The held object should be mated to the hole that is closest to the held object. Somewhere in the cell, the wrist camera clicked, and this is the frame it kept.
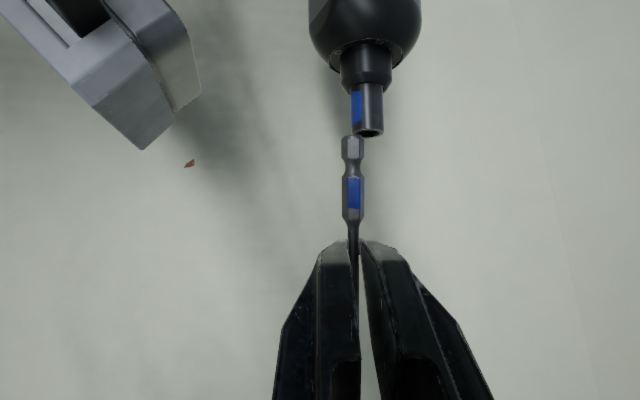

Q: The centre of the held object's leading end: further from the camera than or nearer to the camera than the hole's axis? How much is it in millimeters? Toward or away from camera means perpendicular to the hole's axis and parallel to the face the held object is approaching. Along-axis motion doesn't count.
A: nearer, 3.5 mm

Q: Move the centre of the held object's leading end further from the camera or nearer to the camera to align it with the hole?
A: further

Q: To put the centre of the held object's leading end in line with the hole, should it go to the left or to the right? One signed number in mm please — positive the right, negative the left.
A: 4.7

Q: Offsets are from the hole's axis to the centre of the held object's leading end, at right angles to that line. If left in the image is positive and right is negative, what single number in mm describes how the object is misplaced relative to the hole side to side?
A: +4.7 mm

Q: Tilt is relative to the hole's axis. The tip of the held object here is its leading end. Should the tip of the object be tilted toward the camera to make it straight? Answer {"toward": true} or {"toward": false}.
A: {"toward": false}

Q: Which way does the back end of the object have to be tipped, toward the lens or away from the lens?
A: Toward the lens
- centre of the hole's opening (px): (367, 134)
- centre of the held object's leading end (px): (352, 135)
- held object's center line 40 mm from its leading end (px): (353, 260)
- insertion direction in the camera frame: [-0.02, -1.00, 0.09]
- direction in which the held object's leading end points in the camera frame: [-0.02, -0.99, -0.14]
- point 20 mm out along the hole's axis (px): (369, 196)
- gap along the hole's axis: 1.2 mm
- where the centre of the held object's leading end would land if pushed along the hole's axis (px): (352, 131)
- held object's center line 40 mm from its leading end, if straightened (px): (355, 266)
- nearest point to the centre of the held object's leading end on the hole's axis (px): (367, 137)
